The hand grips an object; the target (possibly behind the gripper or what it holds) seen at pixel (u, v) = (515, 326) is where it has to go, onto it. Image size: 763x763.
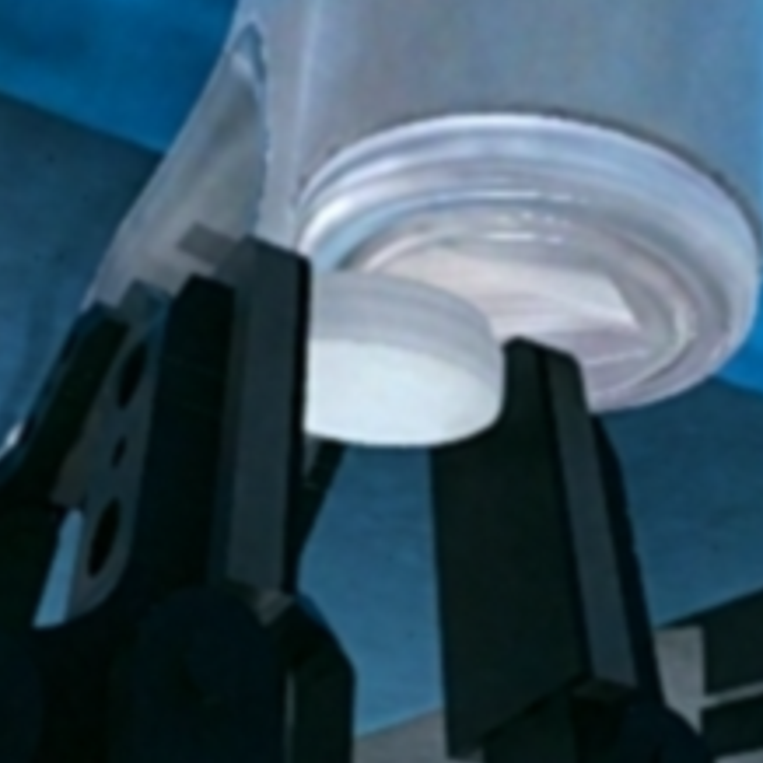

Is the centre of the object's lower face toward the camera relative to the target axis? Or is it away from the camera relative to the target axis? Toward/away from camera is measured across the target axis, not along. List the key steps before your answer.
Leading end at (374, 325), target at (515, 326)
Gap along the axis ≈ 3.7 mm
Pushed straight on, it lands at (379, 296)
Its miss has a component of 10.6 px toward the camera
Scale that way ≈ 4.26 px/mm
Offset = 10.6 / 4.26 = 2.5 mm
=> Toward
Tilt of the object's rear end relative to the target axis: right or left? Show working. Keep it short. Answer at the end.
Leading end at (374, 325)
10 mm back along its center line: (364, 412)
If it were straight, that would be at (361, 409)
The difference has a component of 3.3 px right
At about 9.08 px/mm, that's 3.3 / 9.08 = 0.4 mm
Its rear end leans asin(0.4 / 10) = 2° that way, so its leading end points left
=> Right
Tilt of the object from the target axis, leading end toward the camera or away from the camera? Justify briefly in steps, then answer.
If it were straight, the object would be seen about 62° from end-on
It's seen about 66° from end-on
Its rear end leans 66 - 62 = 4° away from the camera, so its leading end points toward the camera
=> Toward
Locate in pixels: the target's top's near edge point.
(533, 234)
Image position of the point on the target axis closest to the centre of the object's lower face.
(513, 356)
